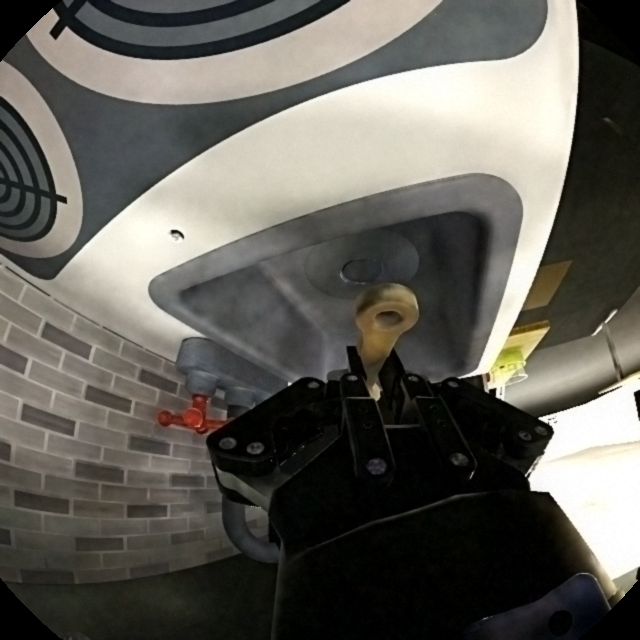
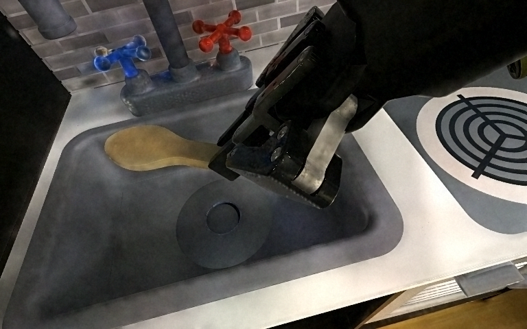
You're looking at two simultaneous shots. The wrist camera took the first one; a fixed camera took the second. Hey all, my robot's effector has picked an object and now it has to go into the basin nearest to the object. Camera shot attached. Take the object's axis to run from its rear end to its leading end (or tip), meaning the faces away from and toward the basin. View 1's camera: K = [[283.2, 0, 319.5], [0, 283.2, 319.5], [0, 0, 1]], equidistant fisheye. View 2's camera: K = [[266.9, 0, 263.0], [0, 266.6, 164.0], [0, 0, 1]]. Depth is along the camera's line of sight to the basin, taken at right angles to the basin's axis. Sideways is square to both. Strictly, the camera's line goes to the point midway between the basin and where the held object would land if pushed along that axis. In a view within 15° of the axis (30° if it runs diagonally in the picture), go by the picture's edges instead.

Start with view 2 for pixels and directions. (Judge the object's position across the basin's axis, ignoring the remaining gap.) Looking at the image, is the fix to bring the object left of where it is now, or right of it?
The fix is to bring it left.
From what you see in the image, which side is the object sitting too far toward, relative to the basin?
The right
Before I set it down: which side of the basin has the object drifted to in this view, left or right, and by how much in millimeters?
Right, 8.8 millimeters
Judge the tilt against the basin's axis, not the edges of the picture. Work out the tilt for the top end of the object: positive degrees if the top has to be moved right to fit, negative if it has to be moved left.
-7°
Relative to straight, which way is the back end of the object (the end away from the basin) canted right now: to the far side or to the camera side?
Camera side
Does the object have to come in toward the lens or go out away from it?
out
